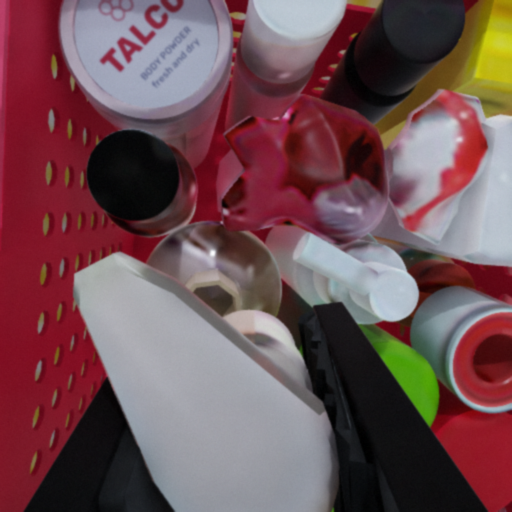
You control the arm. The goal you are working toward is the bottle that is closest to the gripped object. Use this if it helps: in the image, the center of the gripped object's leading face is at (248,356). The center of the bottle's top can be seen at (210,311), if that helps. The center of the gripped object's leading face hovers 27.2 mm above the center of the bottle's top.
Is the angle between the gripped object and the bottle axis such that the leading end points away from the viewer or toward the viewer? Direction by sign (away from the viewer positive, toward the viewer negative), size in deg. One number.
0

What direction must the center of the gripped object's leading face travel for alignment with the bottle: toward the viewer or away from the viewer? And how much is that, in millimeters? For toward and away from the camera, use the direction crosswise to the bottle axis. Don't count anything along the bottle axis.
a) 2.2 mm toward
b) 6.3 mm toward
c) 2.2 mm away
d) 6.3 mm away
b
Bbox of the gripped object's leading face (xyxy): [200, 309, 296, 401]
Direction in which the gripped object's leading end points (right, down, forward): [-0.03, -0.13, 0.99]
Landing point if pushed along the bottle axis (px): (239,325)
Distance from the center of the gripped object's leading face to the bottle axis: 10.1 mm
